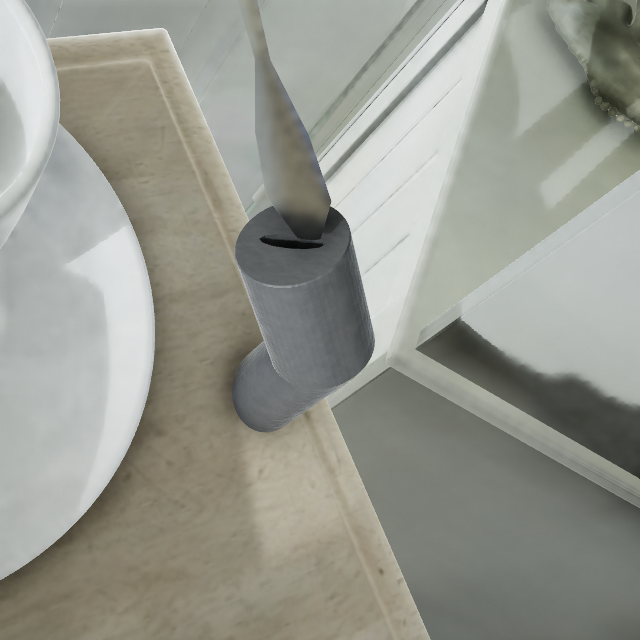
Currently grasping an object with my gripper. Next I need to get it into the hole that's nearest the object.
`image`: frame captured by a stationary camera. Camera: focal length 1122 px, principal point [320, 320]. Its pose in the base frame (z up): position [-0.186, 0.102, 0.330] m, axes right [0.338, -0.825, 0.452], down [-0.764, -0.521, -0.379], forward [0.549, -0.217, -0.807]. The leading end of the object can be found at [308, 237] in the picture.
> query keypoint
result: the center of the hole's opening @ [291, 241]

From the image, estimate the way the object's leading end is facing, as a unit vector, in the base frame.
[0.00, -0.63, -0.78]

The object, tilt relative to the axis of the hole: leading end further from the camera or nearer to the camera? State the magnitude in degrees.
Further, 0.4°

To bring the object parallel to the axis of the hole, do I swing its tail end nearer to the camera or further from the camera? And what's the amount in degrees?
Further, 0.4°

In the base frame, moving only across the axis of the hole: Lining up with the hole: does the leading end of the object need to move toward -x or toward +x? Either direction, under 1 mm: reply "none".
none

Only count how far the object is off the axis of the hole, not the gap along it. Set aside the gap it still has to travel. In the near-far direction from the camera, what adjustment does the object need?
Move it farther from the camera.

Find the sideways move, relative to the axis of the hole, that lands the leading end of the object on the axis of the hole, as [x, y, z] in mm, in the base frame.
[0.5, 4.6, -3.8]

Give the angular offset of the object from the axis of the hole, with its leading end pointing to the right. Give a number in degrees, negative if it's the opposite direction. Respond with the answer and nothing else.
-0.6
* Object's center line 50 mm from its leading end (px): [272, 99]
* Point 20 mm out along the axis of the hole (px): [277, 191]
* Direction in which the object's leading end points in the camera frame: [0.17, 0.62, 0.76]
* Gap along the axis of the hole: 3.3 mm
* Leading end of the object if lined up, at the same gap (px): [289, 233]
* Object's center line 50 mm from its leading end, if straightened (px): [270, 99]
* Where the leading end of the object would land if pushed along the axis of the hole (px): [310, 245]
